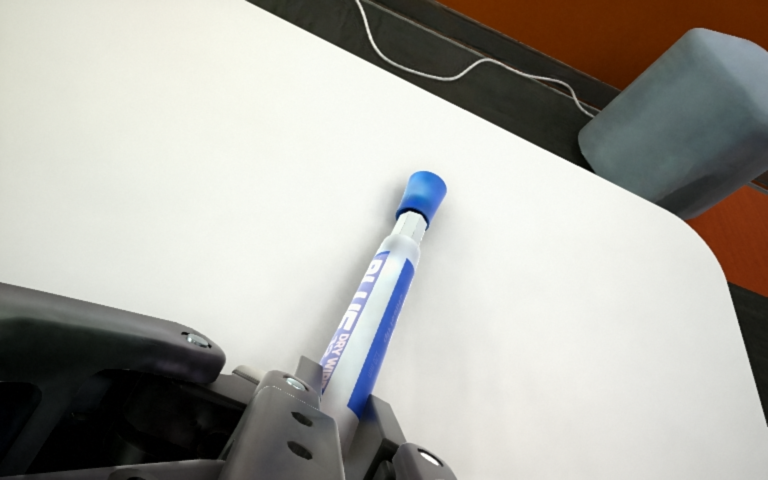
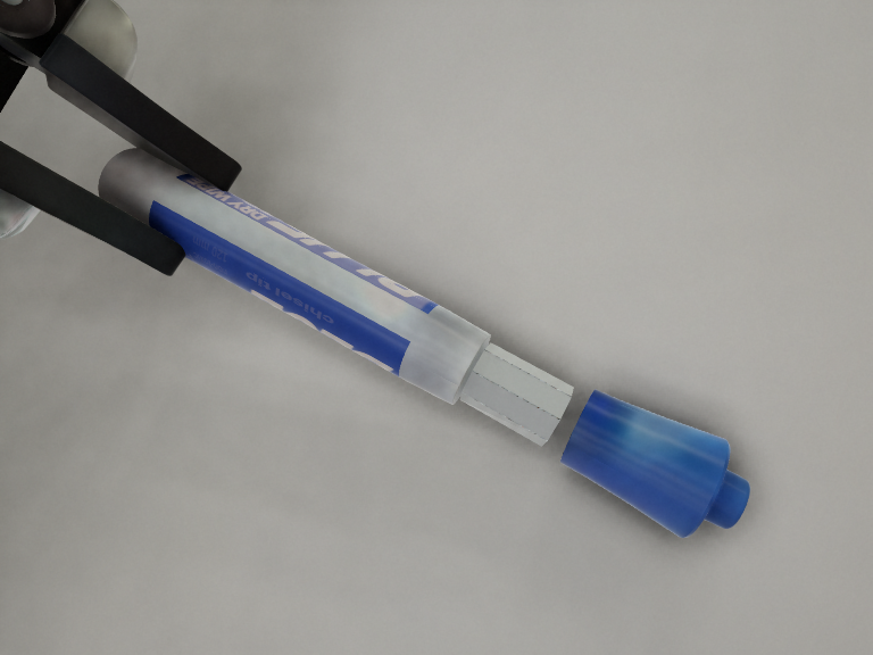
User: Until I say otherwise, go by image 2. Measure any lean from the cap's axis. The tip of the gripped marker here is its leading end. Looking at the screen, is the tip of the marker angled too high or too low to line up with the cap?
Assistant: Too low
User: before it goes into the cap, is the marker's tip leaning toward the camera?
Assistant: no
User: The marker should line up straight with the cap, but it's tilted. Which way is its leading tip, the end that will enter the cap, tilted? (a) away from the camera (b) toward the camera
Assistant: a
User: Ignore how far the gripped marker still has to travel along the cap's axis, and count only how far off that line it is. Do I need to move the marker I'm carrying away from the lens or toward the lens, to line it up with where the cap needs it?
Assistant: I need to move it away from the lens.
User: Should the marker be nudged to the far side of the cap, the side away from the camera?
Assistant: Yes
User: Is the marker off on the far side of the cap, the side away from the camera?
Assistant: No
